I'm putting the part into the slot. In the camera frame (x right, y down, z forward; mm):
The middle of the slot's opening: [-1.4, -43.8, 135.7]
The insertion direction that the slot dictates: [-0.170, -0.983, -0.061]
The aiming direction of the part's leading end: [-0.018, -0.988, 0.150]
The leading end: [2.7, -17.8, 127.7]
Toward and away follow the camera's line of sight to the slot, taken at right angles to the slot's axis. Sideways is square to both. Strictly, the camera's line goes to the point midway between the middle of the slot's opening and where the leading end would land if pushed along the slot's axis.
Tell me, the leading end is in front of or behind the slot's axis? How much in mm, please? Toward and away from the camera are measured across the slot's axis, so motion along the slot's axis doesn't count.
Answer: 9.6 mm in front
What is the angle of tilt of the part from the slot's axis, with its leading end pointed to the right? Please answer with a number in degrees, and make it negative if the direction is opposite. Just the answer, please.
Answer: 8.2
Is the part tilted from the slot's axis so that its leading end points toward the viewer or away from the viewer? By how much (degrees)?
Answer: 12.6° away
